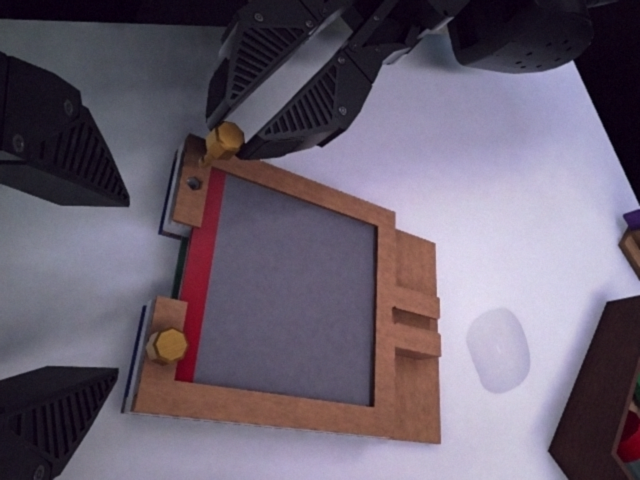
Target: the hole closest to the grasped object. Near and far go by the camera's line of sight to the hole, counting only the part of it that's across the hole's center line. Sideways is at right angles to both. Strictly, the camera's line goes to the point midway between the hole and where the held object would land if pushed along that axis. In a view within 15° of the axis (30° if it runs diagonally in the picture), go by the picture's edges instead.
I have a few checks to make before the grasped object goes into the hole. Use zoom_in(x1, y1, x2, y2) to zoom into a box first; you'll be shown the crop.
zoom_in(150, 110, 250, 210)
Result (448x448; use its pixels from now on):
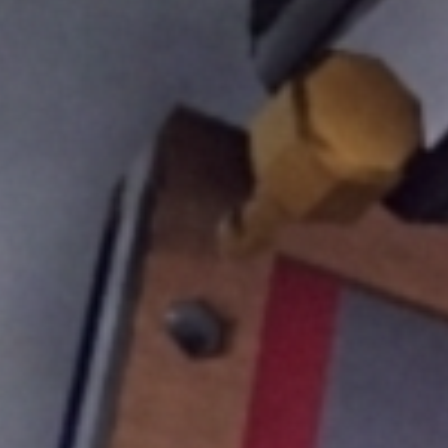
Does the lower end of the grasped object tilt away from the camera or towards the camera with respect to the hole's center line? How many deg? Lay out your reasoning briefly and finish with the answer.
If it were straight, the grasped object would be seen about 33° from end-on
It's seen about 34° from end-on
Its upper end leans 34 - 33 = 1° away from the camera, so its lower end points towards the camera
Answer: towards, 1°
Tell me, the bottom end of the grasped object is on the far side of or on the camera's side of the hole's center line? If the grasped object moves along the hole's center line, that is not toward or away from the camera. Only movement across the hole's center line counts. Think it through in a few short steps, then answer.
Lower end at (228, 253), hole at (198, 323)
Gap along the axis ≈ 6.5 mm
Pushed straight in, it lands at (208, 276)
Its miss has a component of 42.4 px away from the camera
Scale that way ≈ 7.19 px/mm
Offset = 42.4 / 7.19 = 5.9 mm
Answer: far side
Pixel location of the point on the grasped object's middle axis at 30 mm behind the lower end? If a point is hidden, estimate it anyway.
(337, 139)
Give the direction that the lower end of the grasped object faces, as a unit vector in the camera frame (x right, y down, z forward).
[-0.57, 0.29, 0.77]
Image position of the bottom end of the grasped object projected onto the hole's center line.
(218, 301)
